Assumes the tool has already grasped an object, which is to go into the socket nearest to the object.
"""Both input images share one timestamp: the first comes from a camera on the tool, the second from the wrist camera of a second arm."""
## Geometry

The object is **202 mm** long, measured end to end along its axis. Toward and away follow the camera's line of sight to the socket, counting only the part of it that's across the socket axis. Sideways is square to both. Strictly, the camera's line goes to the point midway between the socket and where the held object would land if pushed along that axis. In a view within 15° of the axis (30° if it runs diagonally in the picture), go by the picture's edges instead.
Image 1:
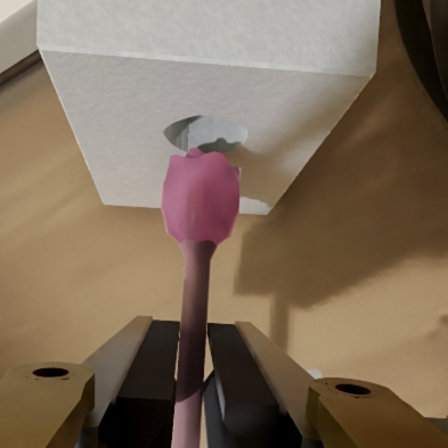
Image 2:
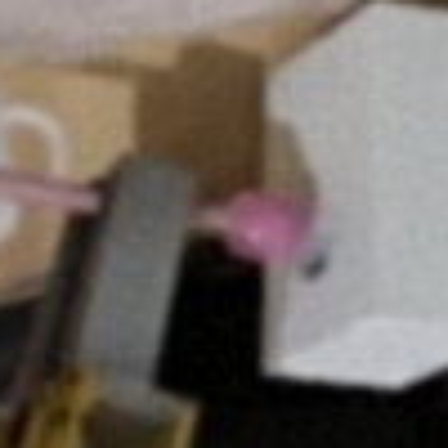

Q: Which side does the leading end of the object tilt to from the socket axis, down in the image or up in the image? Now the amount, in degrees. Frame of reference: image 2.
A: 0 degrees
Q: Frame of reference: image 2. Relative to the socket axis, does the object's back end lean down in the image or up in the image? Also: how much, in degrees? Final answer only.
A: 0 degrees
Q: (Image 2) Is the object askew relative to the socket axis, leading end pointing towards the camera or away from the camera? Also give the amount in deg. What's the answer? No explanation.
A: away, 1 degree
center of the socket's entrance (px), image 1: [206, 136]
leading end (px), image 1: [204, 157]
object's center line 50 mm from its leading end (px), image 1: [191, 351]
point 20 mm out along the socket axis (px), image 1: [202, 217]
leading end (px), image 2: [302, 232]
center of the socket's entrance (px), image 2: [314, 245]
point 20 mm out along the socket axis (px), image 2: [250, 236]
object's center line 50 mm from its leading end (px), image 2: [140, 208]
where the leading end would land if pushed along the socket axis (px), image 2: [314, 234]
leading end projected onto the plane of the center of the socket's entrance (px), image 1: [204, 142]
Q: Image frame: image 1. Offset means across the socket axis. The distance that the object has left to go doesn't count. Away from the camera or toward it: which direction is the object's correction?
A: Toward the camera.
